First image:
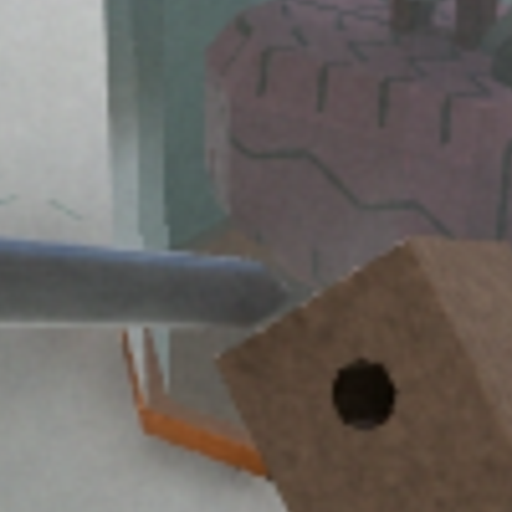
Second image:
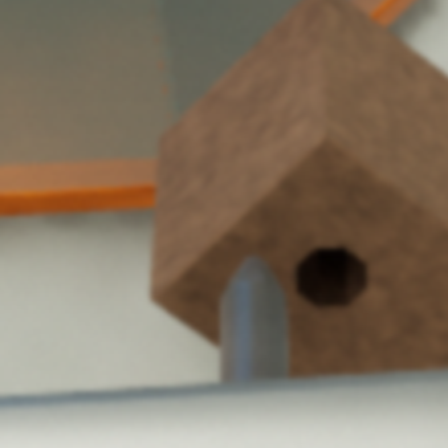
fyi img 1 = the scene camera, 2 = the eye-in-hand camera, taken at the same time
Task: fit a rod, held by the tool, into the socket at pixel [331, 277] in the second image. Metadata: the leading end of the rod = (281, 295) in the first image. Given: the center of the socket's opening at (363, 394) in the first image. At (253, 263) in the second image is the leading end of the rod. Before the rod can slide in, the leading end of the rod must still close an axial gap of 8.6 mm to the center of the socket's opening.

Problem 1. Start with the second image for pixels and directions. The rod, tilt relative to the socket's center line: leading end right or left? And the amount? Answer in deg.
0.6° left

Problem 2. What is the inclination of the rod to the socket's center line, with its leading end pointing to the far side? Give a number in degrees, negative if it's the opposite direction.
+2.5

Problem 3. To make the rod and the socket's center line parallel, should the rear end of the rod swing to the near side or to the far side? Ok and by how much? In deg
2.5° to the far side

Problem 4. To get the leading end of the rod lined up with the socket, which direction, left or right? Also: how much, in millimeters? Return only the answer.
7.4 mm right

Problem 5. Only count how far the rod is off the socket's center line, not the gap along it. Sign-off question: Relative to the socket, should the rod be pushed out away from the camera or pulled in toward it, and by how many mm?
Out away from the camera, 8.1 mm

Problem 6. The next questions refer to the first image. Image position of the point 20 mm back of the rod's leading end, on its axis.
(166, 289)

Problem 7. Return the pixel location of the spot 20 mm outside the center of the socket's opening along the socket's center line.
(261, 412)

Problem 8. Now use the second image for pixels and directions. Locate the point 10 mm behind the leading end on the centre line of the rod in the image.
(253, 326)

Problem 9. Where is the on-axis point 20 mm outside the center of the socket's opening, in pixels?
(334, 409)

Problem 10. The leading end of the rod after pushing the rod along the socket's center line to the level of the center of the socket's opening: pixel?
(254, 210)

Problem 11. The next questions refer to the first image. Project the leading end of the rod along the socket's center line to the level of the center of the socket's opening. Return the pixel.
(324, 294)

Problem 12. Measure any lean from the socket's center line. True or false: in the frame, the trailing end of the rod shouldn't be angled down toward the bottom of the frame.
False

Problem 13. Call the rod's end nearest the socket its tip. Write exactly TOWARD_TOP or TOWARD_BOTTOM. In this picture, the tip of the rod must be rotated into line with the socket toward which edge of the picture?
TOWARD_TOP

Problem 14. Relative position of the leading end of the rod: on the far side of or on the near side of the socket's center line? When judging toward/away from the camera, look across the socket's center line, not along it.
Far side

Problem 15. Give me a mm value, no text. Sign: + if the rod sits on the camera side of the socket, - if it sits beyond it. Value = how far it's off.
-3.4
